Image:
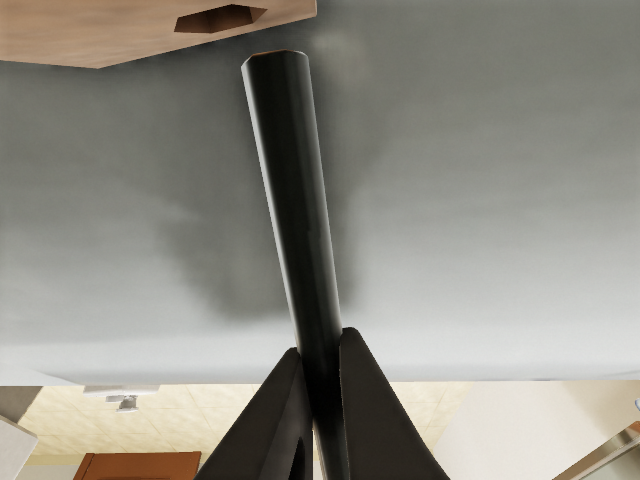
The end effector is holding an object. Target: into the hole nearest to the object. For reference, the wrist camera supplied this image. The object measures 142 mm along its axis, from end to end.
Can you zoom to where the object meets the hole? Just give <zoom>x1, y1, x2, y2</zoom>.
<zoom>100, 0, 420, 320</zoom>
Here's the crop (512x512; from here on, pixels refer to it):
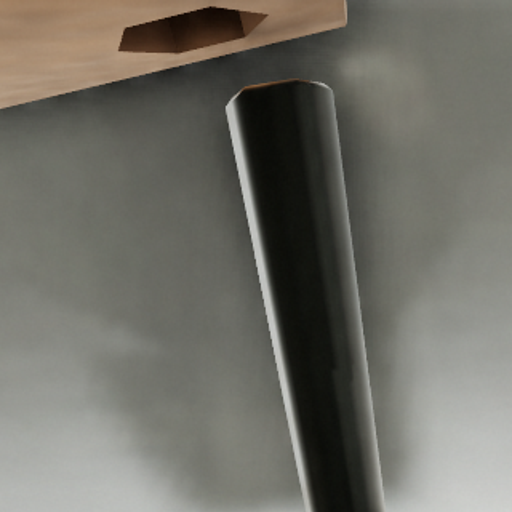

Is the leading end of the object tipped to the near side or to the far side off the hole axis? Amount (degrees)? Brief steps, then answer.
If it were straight, the object would be seen about 84° from end-on
It's seen about 80° from end-on
Its tail end leans 84 - 80 = 4° to the near side, so its leading end points to the far side
Final answer: 4 deg to the far side

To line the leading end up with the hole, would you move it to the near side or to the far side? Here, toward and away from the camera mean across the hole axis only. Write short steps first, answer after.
Leading end at (277, 90), hole at (192, 33)
Gap along the axis ≈ 4.0 mm
Pushed straight in, it lands at (264, 31)
Its miss has a component of 12.5 px to the far side
Scale that way ≈ 3.28 px/mm
Offset = 12.5 / 3.28 = 3.8 mm
Final answer: Near side

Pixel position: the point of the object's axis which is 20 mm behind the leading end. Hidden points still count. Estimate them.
(315, 325)

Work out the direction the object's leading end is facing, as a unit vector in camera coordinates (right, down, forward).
[-0.13, -0.92, -0.37]

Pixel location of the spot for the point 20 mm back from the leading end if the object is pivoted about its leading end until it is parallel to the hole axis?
(328, 318)
